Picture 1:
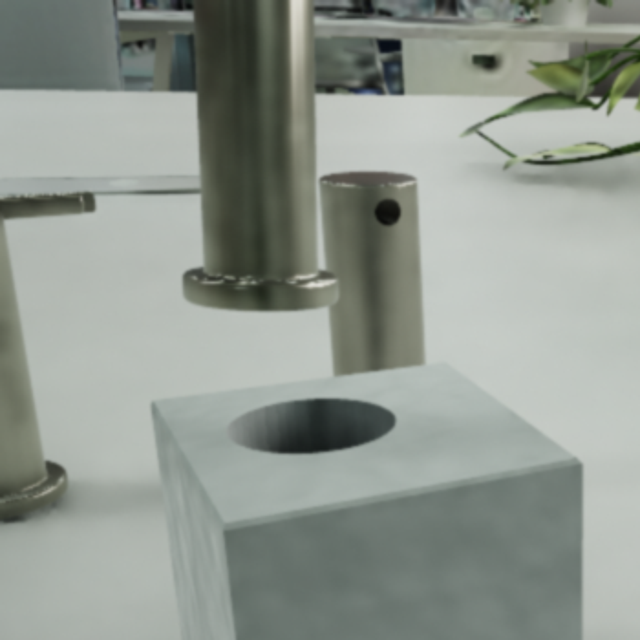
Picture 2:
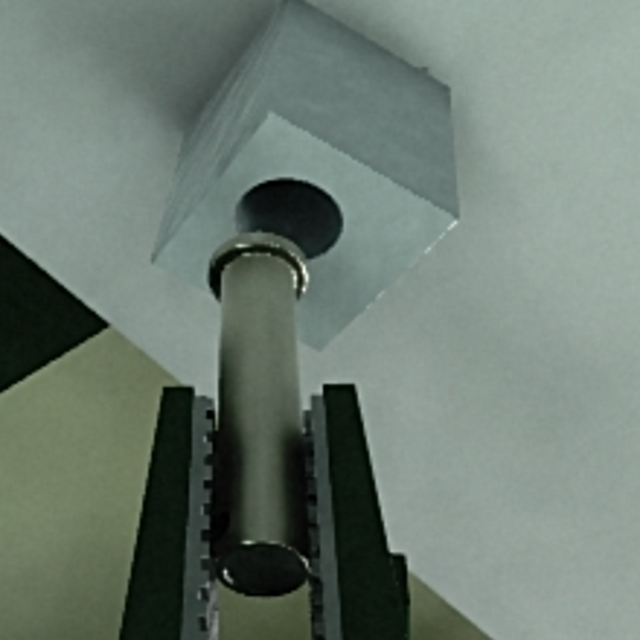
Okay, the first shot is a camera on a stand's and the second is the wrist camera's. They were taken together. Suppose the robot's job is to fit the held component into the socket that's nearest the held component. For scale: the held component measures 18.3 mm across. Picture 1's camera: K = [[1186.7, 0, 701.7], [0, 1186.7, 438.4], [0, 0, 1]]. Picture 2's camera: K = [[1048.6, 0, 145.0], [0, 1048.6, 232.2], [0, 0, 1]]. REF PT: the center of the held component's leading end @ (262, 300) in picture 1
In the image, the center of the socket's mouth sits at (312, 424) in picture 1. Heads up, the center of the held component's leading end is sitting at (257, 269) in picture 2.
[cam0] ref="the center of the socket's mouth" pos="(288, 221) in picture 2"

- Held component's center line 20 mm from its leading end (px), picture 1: (258, 137)
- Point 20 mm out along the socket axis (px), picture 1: (300, 276)
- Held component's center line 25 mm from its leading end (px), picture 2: (259, 366)
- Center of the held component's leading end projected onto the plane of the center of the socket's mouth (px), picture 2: (266, 210)
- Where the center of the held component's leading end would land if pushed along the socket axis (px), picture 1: (275, 430)

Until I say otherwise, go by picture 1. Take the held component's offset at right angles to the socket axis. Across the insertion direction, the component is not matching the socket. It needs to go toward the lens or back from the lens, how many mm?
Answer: Back from the lens, 1 mm.

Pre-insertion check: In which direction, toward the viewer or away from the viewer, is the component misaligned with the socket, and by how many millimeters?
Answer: Toward the viewer, 1 mm

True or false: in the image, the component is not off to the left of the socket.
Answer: False

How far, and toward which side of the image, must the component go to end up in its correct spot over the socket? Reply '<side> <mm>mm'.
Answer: right 5mm

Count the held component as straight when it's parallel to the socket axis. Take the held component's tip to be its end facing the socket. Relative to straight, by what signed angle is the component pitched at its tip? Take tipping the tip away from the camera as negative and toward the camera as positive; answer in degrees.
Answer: +5°

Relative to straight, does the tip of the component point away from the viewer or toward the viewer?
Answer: toward
